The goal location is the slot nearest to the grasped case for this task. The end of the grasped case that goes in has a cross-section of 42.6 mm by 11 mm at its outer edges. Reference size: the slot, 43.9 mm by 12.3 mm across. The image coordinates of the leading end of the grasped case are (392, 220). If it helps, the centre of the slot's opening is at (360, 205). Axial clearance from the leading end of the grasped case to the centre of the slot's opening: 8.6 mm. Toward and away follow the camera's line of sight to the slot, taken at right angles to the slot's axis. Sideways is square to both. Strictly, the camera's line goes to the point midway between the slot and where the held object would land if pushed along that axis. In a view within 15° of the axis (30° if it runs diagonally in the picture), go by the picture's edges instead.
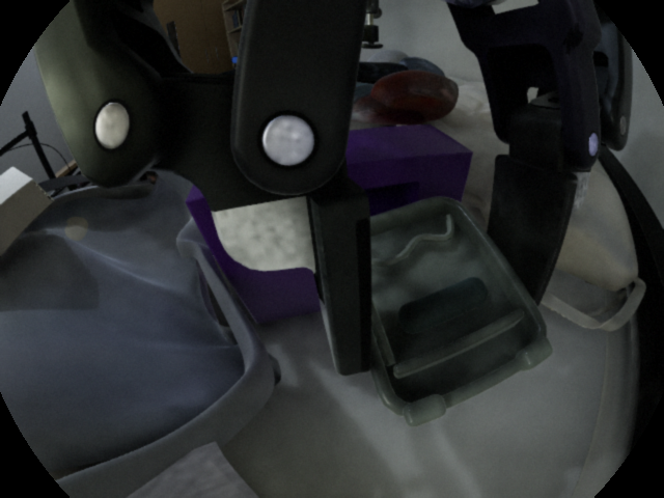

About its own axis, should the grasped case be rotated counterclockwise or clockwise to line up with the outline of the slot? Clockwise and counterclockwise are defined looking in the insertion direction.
clockwise

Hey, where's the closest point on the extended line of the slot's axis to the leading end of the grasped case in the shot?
(368, 221)

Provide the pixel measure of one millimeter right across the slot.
3.0

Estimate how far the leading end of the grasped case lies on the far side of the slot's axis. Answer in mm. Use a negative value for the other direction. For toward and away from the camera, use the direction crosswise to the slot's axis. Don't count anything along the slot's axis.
4.9

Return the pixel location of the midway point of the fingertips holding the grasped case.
(436, 317)

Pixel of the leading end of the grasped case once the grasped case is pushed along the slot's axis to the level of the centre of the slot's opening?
(383, 205)

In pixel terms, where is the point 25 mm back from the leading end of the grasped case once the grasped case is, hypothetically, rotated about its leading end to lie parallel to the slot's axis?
(427, 279)

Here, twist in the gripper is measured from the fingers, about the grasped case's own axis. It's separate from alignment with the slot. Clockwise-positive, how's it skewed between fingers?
-11°

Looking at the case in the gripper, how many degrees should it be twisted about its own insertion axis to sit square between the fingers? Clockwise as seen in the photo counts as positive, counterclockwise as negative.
11°

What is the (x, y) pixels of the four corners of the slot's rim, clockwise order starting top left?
(291, 202), (420, 180), (416, 209), (298, 232)

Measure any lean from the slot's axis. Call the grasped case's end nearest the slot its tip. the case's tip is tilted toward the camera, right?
yes

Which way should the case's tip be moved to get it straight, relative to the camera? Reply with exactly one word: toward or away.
away

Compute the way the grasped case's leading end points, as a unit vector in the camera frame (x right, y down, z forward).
[-0.22, -0.73, 0.65]

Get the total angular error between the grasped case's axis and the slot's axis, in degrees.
4
